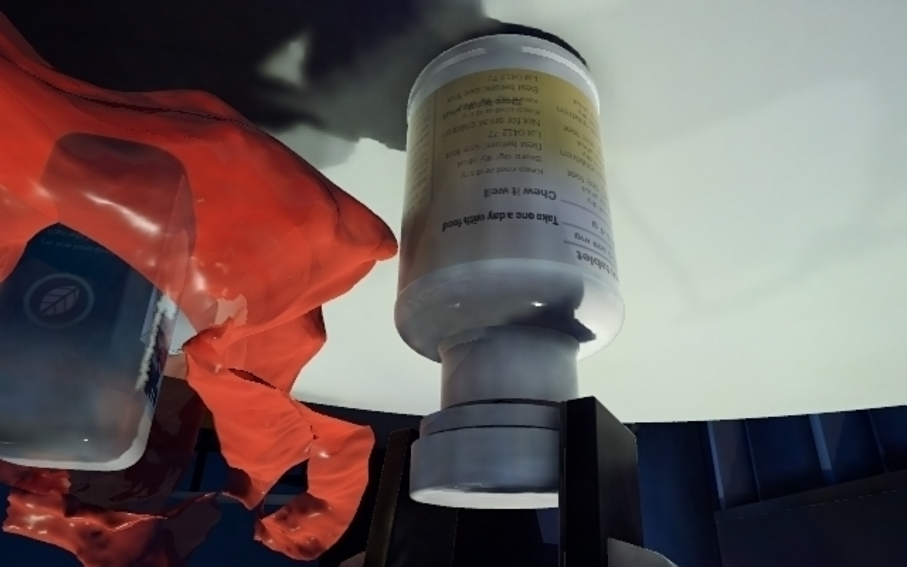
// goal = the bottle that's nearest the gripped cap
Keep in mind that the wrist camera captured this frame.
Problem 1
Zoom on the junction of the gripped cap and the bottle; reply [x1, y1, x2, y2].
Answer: [380, 307, 640, 567]
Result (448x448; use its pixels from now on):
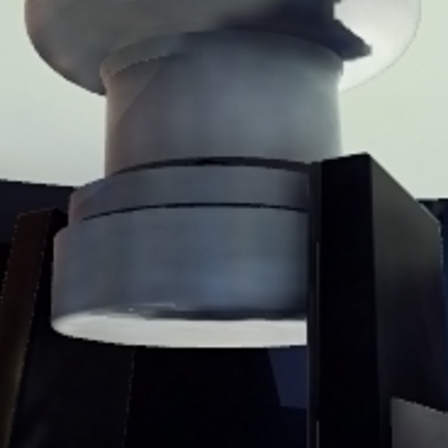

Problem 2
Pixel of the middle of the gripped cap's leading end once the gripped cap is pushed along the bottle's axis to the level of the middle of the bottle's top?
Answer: x=208, y=182

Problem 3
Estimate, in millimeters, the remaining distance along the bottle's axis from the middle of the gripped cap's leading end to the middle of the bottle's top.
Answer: 2.6 mm

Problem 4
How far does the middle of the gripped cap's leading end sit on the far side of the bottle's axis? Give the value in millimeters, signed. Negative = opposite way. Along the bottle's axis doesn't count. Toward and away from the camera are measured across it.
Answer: -1.8

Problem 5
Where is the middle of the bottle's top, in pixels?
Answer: x=223, y=185

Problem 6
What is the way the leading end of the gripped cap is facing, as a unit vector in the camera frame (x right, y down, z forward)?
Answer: [0.01, -0.89, 0.46]

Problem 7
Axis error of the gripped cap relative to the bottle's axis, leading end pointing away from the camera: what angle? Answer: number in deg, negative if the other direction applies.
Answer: +2

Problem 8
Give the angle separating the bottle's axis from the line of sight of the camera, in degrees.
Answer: 78

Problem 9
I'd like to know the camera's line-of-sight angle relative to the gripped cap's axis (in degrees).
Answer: 77

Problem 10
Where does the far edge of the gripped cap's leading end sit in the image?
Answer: x=210, y=231

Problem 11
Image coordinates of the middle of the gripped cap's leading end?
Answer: x=208, y=202

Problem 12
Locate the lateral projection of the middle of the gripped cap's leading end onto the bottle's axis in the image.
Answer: x=223, y=205

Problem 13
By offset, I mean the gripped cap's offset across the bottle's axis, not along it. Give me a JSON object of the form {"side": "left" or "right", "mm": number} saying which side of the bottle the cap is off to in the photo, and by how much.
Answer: {"side": "left", "mm": 2.0}

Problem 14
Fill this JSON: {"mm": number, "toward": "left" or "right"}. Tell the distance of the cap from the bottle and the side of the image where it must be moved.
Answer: {"mm": 2.0, "toward": "right"}

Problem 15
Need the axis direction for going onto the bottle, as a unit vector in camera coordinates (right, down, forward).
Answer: [0.02, -0.90, 0.43]
